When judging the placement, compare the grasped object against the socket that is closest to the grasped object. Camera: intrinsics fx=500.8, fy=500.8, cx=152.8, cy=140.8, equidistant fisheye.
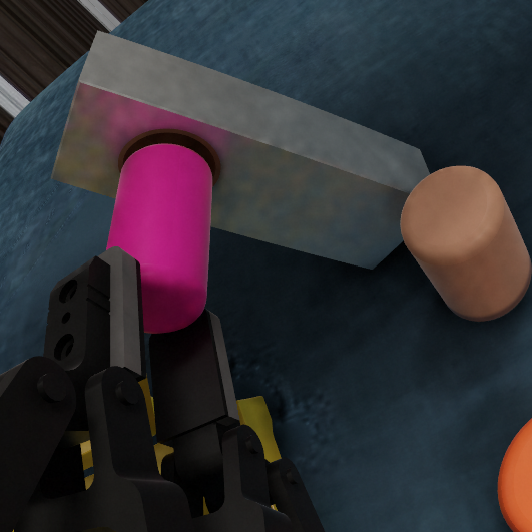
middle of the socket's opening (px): [169, 168]
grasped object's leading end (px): [166, 179]
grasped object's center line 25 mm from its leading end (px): [163, 233]
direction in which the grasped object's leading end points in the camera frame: [0.06, -0.60, 0.80]
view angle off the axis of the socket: 44°
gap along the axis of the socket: 7.6 mm
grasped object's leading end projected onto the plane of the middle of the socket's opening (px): [168, 164]
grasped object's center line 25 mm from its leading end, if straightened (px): [160, 237]
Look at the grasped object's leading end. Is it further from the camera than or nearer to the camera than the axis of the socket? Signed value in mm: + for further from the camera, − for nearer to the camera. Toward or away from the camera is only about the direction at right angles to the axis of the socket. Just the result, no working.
-1.6
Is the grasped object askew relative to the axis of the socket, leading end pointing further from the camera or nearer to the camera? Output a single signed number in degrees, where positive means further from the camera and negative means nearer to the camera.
+4
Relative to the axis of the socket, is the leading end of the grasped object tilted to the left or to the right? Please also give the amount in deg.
2° left
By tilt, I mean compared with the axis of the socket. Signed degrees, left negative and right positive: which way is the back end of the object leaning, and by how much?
+2°
